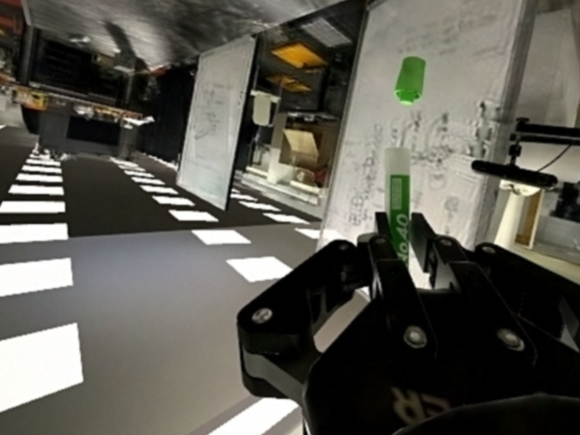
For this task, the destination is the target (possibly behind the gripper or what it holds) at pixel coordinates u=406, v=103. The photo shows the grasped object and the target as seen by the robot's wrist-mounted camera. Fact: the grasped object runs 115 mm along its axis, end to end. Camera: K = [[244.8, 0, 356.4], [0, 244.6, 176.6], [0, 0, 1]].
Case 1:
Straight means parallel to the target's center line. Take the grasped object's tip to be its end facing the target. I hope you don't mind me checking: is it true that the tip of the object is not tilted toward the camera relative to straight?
Yes
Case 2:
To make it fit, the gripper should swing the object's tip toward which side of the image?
Right
